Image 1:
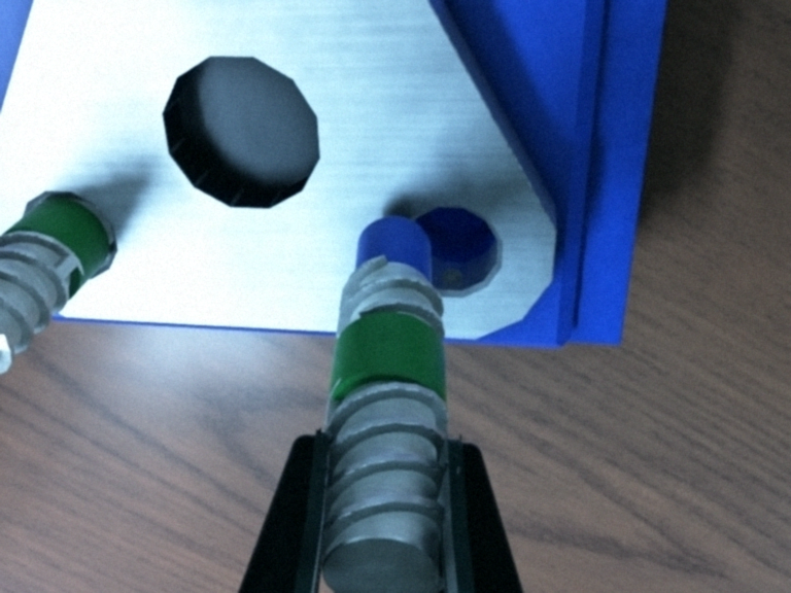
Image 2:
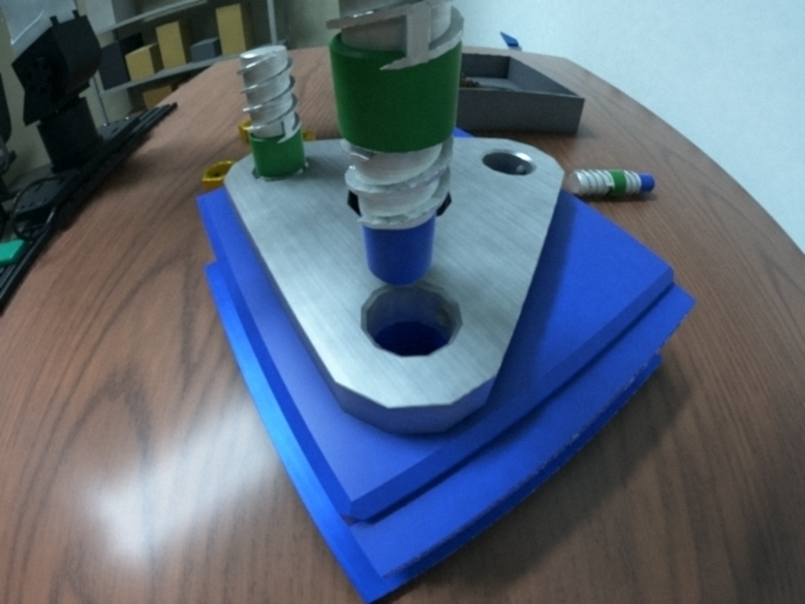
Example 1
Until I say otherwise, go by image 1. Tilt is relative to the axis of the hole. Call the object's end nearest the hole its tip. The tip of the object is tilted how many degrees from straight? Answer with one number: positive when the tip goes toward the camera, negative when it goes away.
+4°
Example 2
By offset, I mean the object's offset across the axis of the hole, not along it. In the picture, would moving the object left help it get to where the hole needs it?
No
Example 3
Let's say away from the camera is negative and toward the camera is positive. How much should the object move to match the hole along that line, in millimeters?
-2 mm
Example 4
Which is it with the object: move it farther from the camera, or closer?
Move it farther from the camera, 2 mm.
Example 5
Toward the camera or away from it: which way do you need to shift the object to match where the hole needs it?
Away
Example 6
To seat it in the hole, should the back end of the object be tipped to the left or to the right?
left
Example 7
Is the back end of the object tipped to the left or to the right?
right
